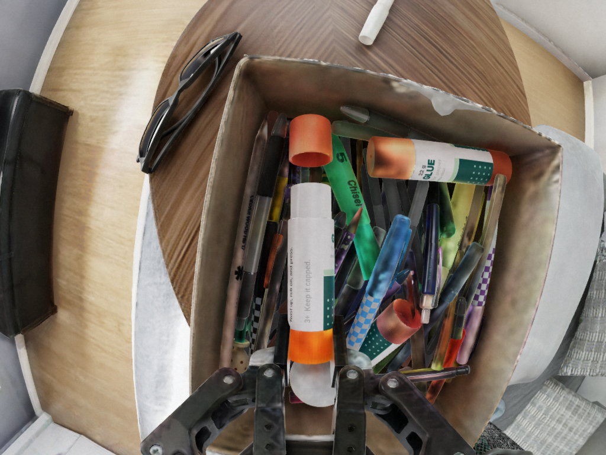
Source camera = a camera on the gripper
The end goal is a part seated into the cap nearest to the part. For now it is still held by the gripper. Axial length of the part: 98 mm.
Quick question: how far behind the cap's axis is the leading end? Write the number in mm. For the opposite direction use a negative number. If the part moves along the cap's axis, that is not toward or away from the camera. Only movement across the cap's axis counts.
-0.2

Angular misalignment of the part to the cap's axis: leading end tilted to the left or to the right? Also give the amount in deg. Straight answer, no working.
Right, 0.4°

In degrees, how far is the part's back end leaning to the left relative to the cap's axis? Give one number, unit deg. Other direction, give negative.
0.4

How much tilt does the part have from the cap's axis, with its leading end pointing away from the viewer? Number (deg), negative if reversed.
-0.8

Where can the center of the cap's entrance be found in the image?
(310, 159)

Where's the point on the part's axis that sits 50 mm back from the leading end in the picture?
(311, 274)

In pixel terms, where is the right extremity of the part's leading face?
(330, 188)

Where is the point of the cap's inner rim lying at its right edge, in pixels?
(330, 159)

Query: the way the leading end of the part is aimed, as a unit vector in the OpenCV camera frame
[0.00, -0.99, 0.13]

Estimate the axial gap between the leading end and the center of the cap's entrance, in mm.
17.9 mm

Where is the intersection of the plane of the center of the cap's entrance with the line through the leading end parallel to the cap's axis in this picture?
(310, 159)

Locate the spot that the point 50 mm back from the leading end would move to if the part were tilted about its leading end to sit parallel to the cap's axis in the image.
(311, 274)
